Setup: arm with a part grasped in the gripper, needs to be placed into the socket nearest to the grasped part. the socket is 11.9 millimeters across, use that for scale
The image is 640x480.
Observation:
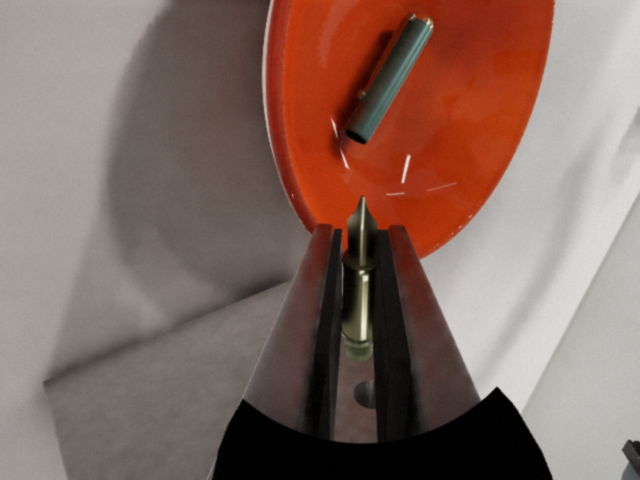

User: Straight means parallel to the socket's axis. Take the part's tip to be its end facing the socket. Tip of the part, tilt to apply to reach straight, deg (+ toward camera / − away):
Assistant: 16.9°
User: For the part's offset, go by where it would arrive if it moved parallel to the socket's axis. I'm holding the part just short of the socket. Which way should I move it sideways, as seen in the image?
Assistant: Right.
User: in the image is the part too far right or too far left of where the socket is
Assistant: too far left
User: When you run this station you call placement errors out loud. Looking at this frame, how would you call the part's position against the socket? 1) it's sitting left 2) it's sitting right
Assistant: 1
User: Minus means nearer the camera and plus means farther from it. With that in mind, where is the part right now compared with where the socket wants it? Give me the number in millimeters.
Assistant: -2.9 mm
